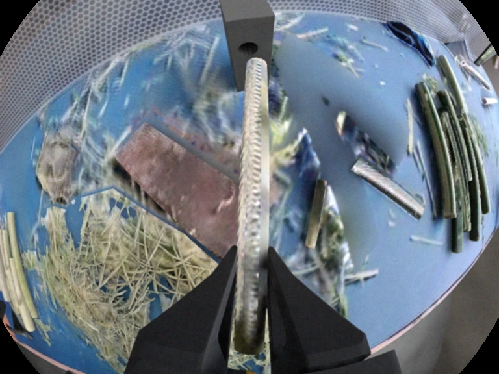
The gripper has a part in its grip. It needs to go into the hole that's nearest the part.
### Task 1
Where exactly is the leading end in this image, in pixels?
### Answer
(256, 65)
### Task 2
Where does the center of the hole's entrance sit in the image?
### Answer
(248, 49)
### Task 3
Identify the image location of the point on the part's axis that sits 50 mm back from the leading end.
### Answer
(255, 107)
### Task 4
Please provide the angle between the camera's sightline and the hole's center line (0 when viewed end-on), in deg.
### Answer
44°
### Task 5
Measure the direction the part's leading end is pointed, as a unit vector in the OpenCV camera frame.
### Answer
[0.03, -0.96, 0.28]
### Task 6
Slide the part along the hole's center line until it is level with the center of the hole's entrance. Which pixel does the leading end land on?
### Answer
(251, 48)
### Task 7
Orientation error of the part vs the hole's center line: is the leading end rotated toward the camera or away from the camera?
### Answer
Away
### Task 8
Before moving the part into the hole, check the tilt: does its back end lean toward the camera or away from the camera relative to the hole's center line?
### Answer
Toward
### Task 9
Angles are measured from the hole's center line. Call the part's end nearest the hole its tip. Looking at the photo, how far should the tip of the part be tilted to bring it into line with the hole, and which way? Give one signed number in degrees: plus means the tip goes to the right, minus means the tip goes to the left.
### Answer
-11°
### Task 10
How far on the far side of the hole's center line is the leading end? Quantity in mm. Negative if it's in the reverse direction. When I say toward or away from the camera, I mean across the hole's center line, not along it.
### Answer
0
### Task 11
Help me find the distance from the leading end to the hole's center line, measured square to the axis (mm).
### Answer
3 mm
